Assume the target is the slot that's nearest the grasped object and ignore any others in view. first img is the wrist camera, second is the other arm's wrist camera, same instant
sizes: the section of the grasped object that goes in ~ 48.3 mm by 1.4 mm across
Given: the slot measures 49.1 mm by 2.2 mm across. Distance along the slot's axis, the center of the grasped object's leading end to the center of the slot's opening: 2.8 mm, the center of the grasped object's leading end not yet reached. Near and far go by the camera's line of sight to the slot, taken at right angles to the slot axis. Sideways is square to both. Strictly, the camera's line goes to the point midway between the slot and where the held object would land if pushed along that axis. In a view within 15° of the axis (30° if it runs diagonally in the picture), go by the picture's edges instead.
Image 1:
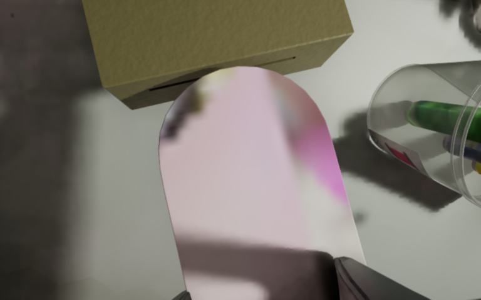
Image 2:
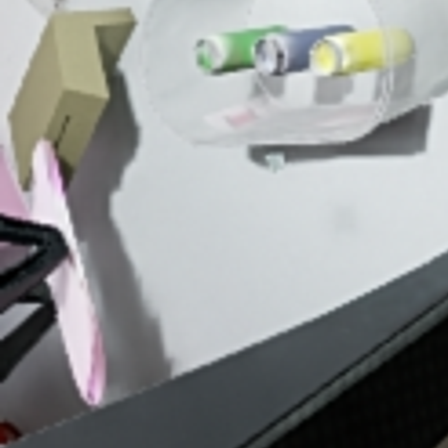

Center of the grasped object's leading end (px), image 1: (224, 68)
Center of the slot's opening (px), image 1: (224, 73)
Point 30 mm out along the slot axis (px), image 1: (249, 162)
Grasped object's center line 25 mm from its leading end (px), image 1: (246, 154)
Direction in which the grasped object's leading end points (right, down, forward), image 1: [-0.25, -0.97, 0.07]
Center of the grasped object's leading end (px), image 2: (35, 150)
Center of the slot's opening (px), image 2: (54, 148)
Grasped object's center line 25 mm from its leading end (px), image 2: (44, 193)
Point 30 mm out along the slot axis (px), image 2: (66, 198)
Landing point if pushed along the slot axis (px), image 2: (34, 146)
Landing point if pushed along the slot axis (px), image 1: (221, 59)

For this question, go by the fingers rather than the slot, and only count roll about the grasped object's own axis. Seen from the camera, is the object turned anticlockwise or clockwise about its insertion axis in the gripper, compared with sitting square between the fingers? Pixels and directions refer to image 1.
Clockwise

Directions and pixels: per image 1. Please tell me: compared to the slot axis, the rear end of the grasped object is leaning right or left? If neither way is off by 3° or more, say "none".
none

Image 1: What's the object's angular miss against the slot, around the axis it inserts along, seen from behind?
4.8 degrees counterclockwise

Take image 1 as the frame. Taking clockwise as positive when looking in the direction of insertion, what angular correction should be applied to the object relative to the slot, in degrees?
4.8°

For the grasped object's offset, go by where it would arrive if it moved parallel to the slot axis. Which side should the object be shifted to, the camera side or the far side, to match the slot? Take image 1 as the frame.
The far side, 11.1 mm.

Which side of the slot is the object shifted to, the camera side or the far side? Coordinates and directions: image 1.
The camera side, 11.1 mm.

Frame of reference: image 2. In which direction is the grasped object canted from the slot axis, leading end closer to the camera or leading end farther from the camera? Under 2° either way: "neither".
neither
